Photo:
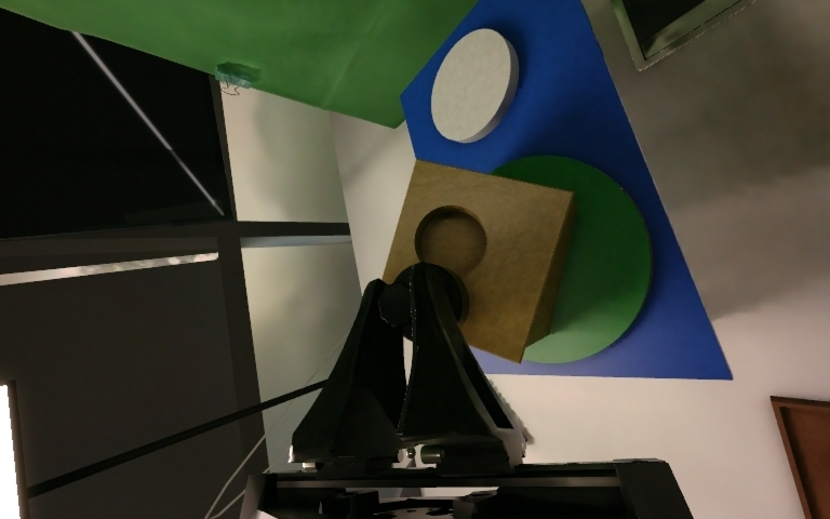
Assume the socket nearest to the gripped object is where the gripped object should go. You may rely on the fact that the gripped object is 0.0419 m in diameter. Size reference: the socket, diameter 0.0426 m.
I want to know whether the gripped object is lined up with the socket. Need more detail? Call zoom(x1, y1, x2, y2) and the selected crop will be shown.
zoom(250, 180, 550, 480)
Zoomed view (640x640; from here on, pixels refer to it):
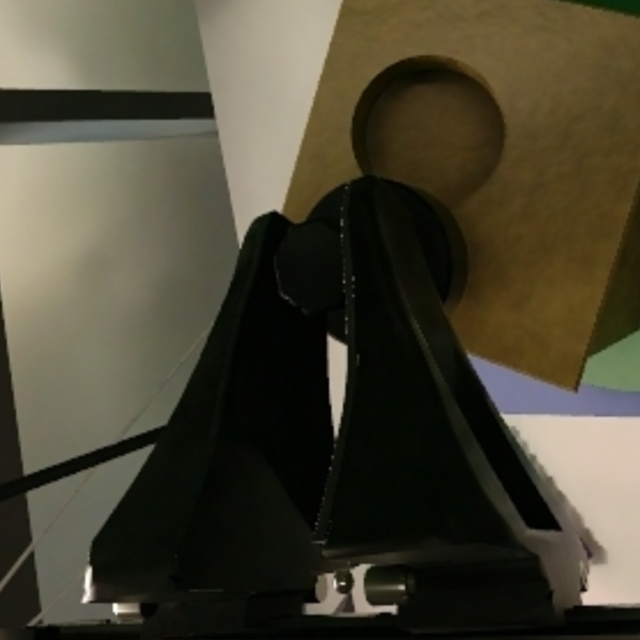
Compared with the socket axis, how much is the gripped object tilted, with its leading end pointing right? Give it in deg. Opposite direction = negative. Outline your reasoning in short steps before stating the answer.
Leading end at (391, 261)
30 mm back along its center line: (341, 264)
If it were straight, that would be at (366, 278)
The difference has a component of 25.9 px left
At about 4.41 px/mm, that's 25.9 / 4.41 = 5.9 mm
Its tail end leans asin(5.9 / 30) = 11° that way, so its leading end points right
Answer: 11
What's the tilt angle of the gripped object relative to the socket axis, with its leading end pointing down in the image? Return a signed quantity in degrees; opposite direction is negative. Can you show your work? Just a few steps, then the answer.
Leading end at (391, 261)
30 mm back along its center line: (341, 264)
If it were straight, that would be at (366, 278)
The difference has a component of 12.3 px up in the image
At about 4.56 px/mm, that's 12.3 / 4.56 = 2.7 mm
Its tail end leans asin(2.7 / 30) = 5° that way, so its leading end points down in the image
Answer: 5
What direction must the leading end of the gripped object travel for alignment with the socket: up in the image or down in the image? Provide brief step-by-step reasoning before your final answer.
Leading end at (391, 261), socket at (425, 131)
Gap along the axis ≈ 6.9 mm
Pushed straight in, it lands at (396, 258)
Its miss has a component of 127.2 px down in the image
Scale that way ≈ 3.62 px/mm
Offset = 127.2 / 3.62 = 35.1 mm
Answer: Up
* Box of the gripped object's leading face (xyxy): [322, 183, 468, 343]
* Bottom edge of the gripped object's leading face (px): (389, 342)
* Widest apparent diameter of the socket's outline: 156 px
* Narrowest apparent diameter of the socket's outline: 152 px
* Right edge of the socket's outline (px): (505, 129)
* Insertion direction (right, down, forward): [0.25, 0.03, 0.97]
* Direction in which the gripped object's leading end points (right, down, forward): [0.43, 0.11, 0.90]
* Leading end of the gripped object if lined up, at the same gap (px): (422, 129)
